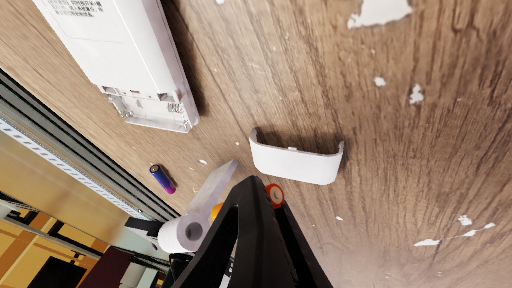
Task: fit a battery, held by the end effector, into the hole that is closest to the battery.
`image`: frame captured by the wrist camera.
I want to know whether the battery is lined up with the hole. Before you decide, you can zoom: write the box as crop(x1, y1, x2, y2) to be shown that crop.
crop(150, 170, 250, 270)
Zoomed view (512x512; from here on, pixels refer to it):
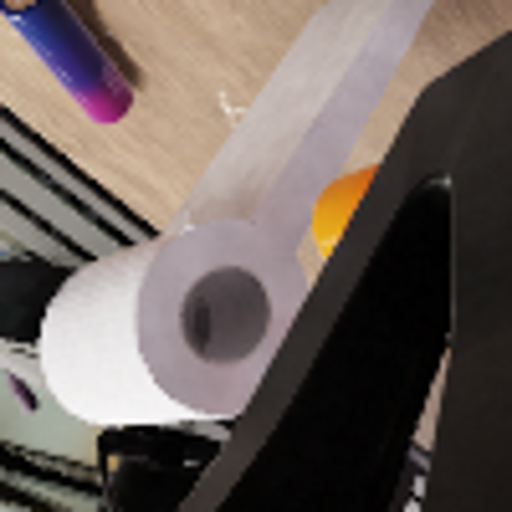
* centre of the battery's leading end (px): (351, 226)
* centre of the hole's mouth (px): (227, 314)
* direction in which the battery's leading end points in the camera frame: [-0.65, 0.37, 0.66]
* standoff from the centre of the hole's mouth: 32.4 mm
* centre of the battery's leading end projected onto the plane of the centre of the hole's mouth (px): (228, 262)
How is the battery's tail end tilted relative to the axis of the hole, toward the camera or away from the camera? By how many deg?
Hard to tell from this view: probably between 12° toward and 24° away. I'd look again from closer, or from another side.
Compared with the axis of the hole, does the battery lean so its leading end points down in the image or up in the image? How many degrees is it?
Unclear from this view: somewhere between 22° up and 14° down. A closer look or another angle would help.
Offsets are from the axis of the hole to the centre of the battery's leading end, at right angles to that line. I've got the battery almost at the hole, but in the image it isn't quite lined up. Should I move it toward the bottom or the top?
bottom
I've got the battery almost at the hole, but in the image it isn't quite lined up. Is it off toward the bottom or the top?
top
